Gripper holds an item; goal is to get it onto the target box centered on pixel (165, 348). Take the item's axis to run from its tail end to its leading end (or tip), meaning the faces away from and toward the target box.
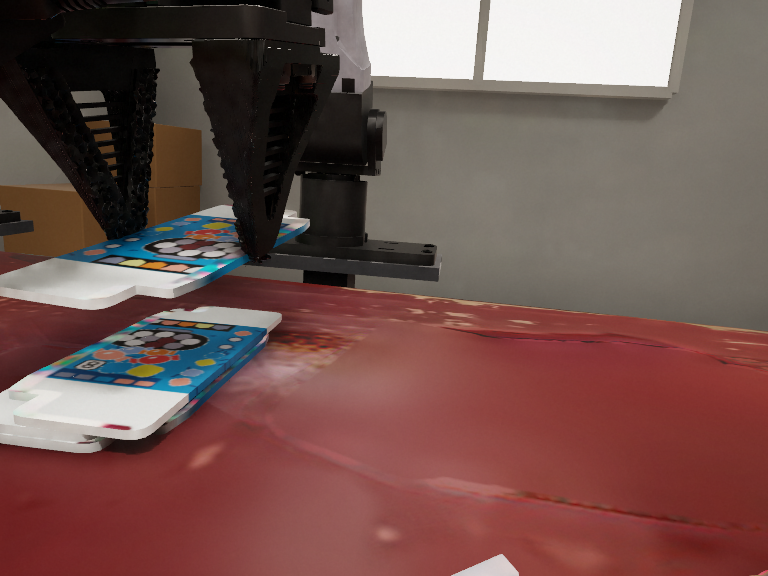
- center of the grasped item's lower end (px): x=195, y=247
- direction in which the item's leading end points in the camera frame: [-0.03, 0.94, 0.34]
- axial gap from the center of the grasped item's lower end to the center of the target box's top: 42.7 mm
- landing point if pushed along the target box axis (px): x=196, y=347

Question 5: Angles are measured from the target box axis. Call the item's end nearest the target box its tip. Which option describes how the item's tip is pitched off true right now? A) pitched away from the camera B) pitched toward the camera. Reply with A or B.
A

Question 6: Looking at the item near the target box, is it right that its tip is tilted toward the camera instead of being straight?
No

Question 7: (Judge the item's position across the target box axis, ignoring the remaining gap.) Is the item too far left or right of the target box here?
right

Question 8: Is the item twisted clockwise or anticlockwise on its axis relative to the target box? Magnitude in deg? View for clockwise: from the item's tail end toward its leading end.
9 deg clockwise

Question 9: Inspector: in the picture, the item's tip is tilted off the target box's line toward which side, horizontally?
Right
